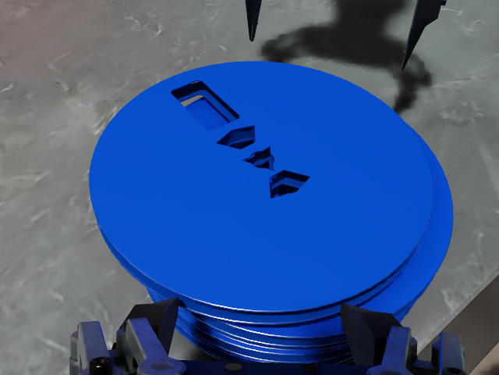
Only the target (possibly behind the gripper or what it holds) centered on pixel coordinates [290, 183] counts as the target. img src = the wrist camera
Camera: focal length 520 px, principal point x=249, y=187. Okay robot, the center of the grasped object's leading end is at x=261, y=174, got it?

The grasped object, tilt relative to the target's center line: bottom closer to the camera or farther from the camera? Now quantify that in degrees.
closer, 4°
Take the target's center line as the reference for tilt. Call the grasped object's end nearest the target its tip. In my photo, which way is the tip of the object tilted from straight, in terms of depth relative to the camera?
Toward the camera
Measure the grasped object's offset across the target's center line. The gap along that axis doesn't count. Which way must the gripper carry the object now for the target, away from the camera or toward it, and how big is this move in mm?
Away from the camera, 2 mm.
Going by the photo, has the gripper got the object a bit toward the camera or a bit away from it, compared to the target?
A bit toward the camera, 2 mm.
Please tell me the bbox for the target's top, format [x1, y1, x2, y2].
[128, 79, 453, 337]
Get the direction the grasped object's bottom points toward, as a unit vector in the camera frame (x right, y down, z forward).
[-0.03, 0.67, 0.74]
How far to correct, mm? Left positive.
-16 mm
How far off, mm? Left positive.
16 mm
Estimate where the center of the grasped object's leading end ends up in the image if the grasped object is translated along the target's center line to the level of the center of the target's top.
x=260, y=184
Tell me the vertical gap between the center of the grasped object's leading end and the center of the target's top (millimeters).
9 mm
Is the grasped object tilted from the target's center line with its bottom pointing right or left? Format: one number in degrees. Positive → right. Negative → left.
-1
